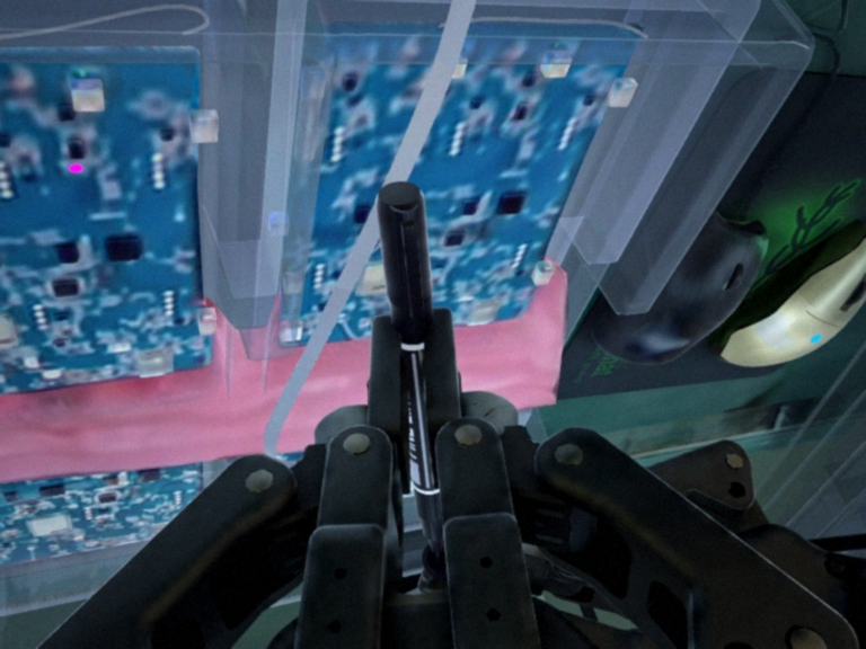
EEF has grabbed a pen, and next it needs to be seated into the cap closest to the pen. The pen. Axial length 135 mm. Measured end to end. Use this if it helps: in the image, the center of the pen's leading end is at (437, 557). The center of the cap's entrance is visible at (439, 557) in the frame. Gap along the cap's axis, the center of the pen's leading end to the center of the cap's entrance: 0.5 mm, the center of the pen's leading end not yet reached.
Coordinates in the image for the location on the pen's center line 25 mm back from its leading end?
(433, 510)

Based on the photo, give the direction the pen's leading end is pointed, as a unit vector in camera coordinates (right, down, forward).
[0.06, 0.73, 0.68]

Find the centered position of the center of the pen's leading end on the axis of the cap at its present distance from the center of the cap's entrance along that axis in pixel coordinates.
(439, 557)

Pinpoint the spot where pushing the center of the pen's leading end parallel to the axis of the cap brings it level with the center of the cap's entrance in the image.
(438, 557)

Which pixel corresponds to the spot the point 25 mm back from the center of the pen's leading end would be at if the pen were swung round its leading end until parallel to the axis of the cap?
(435, 530)

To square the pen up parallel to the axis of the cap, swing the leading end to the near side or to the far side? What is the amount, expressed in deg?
14° to the far side

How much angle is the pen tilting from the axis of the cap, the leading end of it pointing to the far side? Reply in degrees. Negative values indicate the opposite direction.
-14

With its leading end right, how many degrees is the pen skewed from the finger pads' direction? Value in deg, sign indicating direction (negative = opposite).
-1

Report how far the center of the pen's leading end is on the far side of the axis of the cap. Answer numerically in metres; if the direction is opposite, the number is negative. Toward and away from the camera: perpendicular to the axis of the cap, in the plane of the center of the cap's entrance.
0.000
